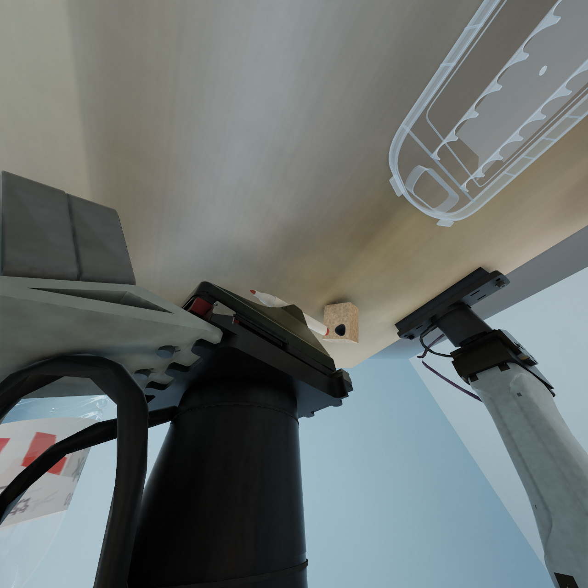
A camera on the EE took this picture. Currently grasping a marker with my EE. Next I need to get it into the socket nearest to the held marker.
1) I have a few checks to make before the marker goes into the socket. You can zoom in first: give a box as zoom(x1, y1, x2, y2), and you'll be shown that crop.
zoom(280, 300, 380, 400)
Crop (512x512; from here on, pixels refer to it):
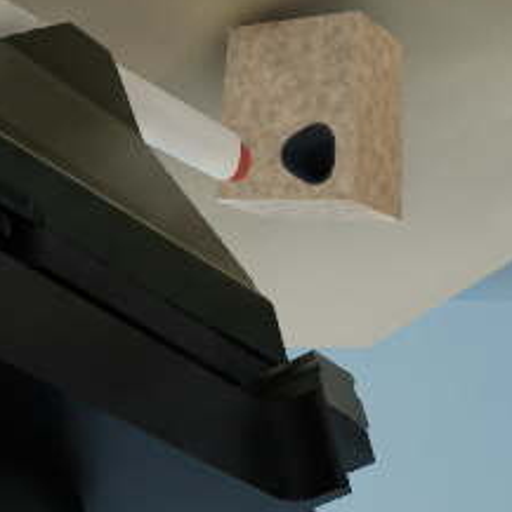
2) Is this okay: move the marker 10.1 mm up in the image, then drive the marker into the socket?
Not yet. Tilt the marker's tail end 4° down in the image and 4° towards the camera, pivoting on its leading end. Then make that move, and guide it straight in.
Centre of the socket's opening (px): [309, 153]
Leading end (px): [235, 163]
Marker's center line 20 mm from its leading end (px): [187, 137]
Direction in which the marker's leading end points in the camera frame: [0.67, 0.44, 0.59]
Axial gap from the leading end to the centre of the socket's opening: 30.3 mm
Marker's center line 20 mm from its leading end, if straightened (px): [190, 144]
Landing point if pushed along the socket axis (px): [296, 188]
